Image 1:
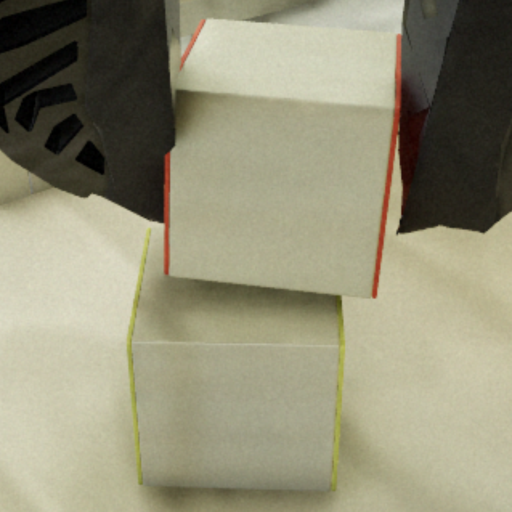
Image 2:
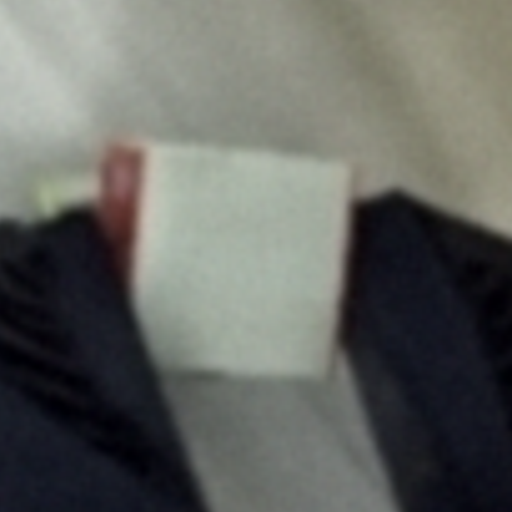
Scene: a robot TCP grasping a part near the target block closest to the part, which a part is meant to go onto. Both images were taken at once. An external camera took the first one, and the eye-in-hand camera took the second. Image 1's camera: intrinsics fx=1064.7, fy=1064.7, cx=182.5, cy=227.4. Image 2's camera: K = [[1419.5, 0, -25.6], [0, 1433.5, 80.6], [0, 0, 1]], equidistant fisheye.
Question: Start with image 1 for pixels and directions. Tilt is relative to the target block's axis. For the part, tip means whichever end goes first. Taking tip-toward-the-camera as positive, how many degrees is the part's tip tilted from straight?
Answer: 4 degrees
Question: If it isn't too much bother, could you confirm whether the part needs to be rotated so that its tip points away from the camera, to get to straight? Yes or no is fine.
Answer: Yes
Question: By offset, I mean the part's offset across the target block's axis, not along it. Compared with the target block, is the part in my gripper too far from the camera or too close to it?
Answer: It's too far from the camera.
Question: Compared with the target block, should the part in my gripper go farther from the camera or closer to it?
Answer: It should go closer to the camera.
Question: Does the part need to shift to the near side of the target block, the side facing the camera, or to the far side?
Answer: near
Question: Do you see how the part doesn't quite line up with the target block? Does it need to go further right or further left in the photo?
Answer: It needs to go further left.
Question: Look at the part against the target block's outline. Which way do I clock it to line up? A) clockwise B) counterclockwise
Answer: B
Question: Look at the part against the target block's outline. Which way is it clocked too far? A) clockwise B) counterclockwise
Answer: A
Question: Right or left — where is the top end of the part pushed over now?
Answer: It is pushed over to the right.
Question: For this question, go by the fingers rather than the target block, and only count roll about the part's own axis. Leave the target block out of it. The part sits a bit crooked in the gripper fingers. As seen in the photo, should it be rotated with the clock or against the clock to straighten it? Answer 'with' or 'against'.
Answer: against
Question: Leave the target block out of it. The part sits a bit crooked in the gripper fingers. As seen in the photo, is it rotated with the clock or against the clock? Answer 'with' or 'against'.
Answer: with
